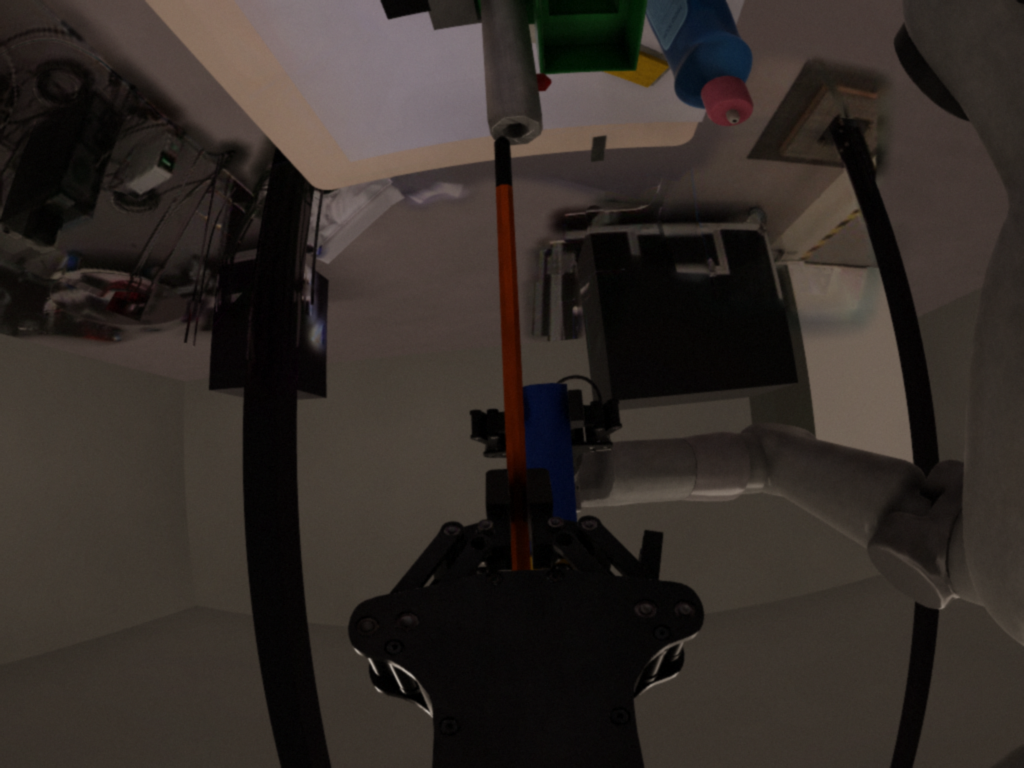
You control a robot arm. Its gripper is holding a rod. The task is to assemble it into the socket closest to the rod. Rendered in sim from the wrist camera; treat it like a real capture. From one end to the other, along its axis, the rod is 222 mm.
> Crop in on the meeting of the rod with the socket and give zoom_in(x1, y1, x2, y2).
zoom_in(450, 90, 550, 190)
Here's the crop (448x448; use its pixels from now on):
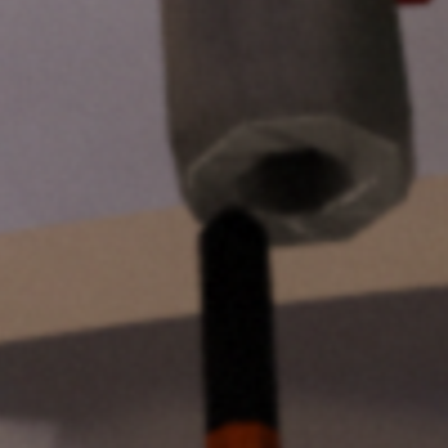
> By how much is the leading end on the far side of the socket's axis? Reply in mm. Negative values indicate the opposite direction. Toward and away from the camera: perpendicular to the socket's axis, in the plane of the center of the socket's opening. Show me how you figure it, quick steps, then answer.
Leading end at (232, 219), socket at (297, 185)
Gap along the axis ≈ 1.0 mm
Pushed straight in, it lands at (231, 211)
Its miss has a component of 20.8 px to the far side
Scale that way ≈ 5.98 px/mm
Offset = 20.8 / 5.98 = 3.5 mm
=> +3.5
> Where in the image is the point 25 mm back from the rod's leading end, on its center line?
(241, 420)
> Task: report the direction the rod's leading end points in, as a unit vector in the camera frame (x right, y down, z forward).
[-0.04, -0.98, 0.17]
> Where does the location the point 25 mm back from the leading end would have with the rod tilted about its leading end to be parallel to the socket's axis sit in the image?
(248, 421)
